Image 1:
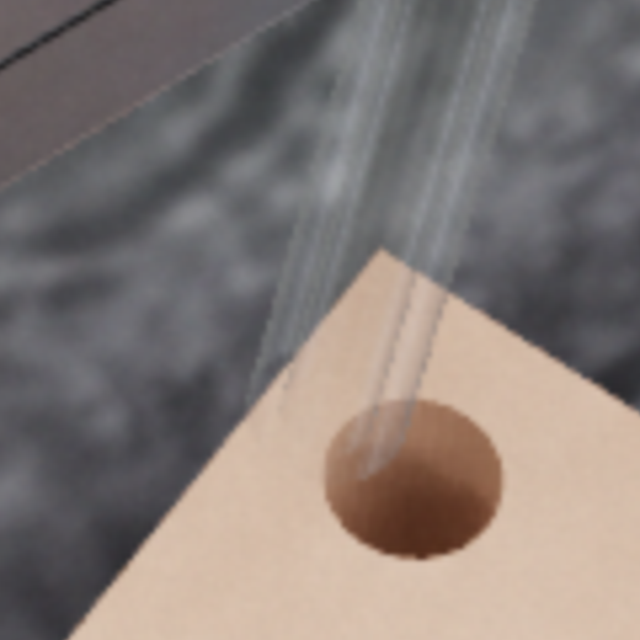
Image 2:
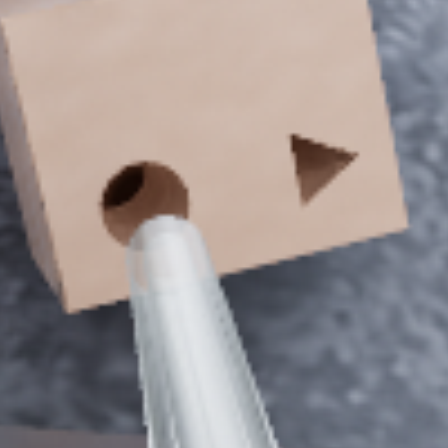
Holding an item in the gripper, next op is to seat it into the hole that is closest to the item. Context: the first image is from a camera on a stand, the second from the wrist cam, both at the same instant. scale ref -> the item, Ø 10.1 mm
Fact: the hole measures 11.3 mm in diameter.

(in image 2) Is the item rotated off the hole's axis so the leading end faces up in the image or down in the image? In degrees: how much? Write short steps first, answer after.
Leading end at [167, 256]
50 mm back along its center line: [189, 351]
If it were straight, that would be at [256, 346]
The difference has a component of 3.0 px down in the image
At about 9.8 px/mm, that's 3.0 / 9.8 = 0.3 mm
Its rear end leans asin(0.3 / 50) = 0° that way
Answer: 0°
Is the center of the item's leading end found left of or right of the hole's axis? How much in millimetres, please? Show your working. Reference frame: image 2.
Leading end at [167, 256], hole at [145, 206]
Gap along the axis ≈ 2.9 mm
Pushed straight in, it lands at [162, 252]
Its miss has a component of 17.1 px right
Scale that way ≈ 7.85 px/mm
Offset = 17.1 / 7.85 = 2.2 mm
Answer: Right, 2.2 mm
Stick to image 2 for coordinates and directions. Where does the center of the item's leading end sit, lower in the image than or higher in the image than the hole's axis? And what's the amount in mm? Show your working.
Leading end at [167, 256], hole at [145, 206]
Gap along the axis ≈ 2.9 mm
Pushed straight in, it lands at [162, 252]
Its miss has a component of 46.2 px down in the image
Scale that way ≈ 7.85 px/mm
Offset = 46.2 / 7.85 = 5.9 mm
Answer: Lower, 5.9 mm
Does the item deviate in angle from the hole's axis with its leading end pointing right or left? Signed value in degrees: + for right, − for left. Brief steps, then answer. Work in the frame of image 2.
Leading end at [167, 256]
50 mm back along its center line: [189, 351]
If it were straight, that would be at [256, 346]
The difference has a component of 65.7 px left
At about 9.86 px/mm, that's 65.7 / 9.86 = 6.7 mm
Its rear end leans asin(6.7 / 50) = 8° that way, so its leading end points right
Answer: 8
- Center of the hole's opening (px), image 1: [413, 478]
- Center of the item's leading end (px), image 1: [326, 415]
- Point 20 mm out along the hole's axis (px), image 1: [437, 326]
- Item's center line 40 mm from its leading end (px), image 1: [433, 49]
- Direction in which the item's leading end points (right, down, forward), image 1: [-0.15, 0.54, 0.83]
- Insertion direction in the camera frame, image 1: [-0.06, 0.46, 0.88]
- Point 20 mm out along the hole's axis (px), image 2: [174, 233]
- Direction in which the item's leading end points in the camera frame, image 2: [-0.07, -0.22, 0.97]
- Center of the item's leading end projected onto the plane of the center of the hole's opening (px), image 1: [322, 437]
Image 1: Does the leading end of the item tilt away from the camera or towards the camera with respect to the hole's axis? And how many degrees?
Towards, 6°
